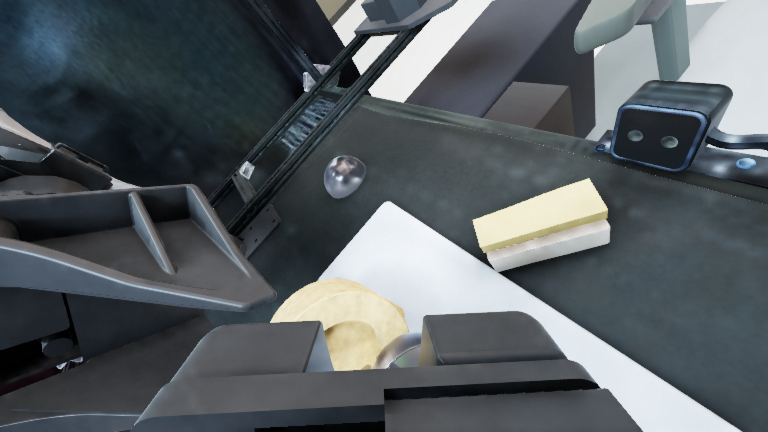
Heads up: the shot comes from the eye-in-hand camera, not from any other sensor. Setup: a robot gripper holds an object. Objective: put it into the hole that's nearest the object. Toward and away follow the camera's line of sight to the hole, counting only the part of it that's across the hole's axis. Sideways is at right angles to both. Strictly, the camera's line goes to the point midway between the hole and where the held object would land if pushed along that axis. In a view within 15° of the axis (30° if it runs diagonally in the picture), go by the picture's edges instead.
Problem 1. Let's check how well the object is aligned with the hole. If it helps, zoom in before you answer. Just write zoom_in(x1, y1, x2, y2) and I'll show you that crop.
zoom_in(240, 152, 520, 432)
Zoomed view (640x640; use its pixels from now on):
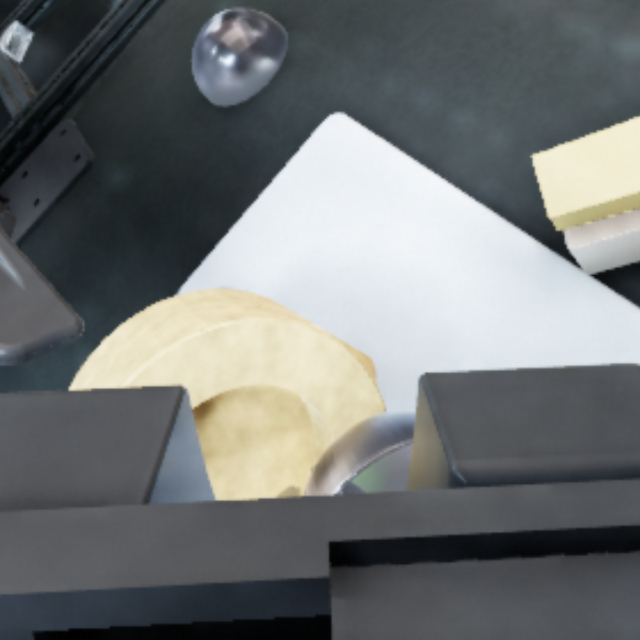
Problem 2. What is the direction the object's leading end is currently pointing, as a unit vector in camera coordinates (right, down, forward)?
[-0.33, -0.26, 0.91]
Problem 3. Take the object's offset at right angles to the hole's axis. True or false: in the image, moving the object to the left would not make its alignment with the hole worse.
True
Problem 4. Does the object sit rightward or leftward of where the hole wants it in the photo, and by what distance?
Rightward, 28 mm
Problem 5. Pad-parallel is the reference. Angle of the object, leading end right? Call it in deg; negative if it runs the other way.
-17
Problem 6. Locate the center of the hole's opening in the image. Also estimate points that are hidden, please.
x=245, y=490
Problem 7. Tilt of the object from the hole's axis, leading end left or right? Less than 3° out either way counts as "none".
Right
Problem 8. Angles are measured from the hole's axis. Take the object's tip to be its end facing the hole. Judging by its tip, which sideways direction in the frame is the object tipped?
Right
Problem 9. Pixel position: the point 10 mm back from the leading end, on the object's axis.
x=386, y=483
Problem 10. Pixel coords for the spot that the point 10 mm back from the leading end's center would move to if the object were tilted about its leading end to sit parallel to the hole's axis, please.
x=390, y=472
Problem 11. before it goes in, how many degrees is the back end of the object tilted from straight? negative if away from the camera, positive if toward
-8°
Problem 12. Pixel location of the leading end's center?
x=369, y=454
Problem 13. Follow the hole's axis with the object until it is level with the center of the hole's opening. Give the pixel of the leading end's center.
x=347, y=435
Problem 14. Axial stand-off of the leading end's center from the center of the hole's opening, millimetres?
12 mm
